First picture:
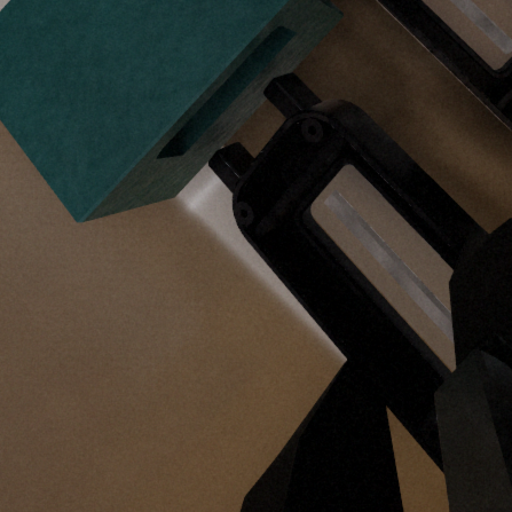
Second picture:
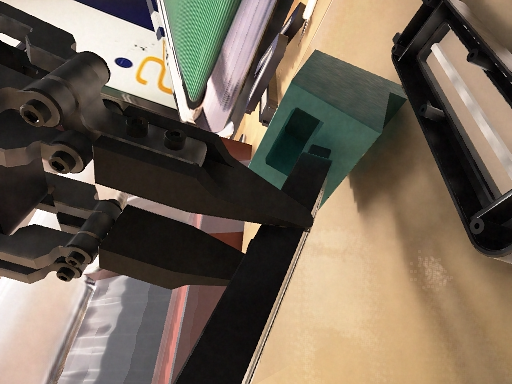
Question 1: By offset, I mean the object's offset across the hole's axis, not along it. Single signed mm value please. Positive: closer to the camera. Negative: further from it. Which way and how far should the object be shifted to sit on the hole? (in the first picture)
14.8
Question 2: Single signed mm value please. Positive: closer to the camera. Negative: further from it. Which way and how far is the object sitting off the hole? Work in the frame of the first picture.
-14.8
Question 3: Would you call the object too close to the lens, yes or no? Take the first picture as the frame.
No
